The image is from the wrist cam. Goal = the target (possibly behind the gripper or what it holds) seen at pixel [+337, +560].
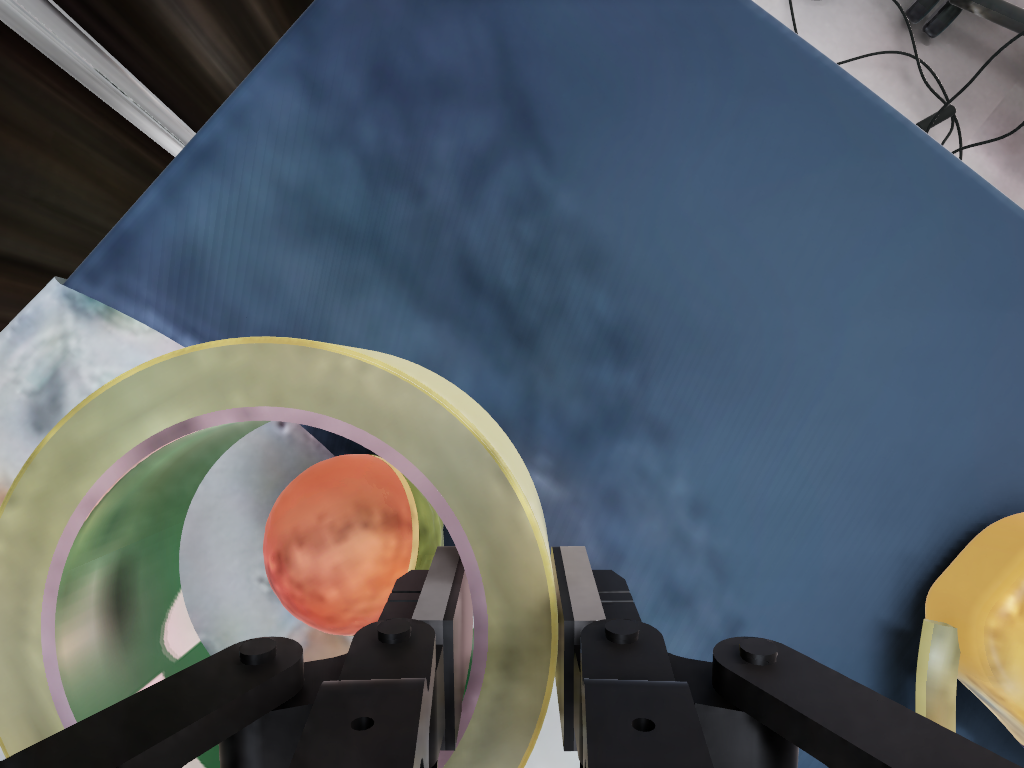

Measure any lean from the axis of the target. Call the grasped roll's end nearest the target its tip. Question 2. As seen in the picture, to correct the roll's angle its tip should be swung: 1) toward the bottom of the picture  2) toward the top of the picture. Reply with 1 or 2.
1

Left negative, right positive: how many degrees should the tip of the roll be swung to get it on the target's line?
-3°
